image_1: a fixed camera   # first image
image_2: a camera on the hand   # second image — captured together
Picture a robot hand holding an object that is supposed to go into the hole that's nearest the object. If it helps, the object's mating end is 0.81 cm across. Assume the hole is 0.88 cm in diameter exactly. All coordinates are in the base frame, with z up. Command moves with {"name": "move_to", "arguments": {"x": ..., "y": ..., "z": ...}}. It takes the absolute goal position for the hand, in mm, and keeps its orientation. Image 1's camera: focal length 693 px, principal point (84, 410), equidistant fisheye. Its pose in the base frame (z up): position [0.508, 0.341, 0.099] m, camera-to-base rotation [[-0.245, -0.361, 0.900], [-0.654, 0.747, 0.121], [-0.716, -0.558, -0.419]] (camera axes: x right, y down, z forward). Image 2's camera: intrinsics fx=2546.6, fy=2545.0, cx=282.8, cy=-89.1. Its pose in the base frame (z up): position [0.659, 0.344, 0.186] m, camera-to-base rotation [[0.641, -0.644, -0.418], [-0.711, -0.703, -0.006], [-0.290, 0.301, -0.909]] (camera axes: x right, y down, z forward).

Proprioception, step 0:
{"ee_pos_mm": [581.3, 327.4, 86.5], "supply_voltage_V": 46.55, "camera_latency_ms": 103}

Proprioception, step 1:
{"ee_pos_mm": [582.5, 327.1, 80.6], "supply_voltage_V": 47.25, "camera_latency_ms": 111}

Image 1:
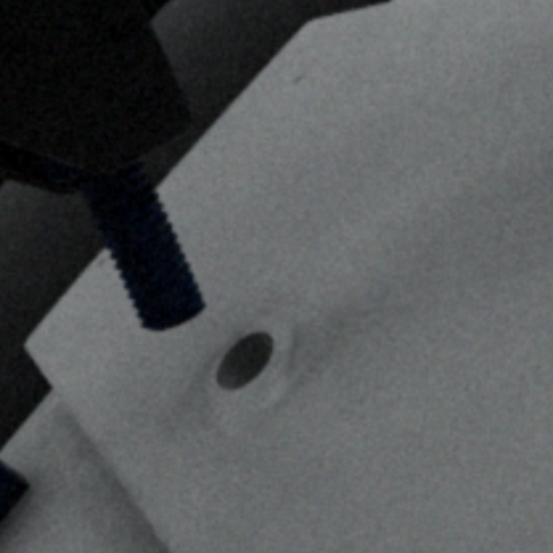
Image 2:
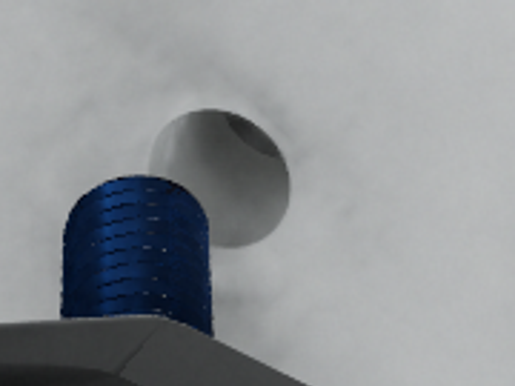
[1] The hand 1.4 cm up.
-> {"name": "move_to", "arguments": {"x": 582.5, "y": 327.1, "z": 94.6}}
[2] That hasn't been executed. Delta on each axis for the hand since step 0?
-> [1.2, -0.3, -5.9]
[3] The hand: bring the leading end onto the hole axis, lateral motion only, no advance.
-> {"name": "move_to", "arguments": {"x": 582.1, "y": 325.1, "z": 80.6}}
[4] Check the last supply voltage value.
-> 47.25 V
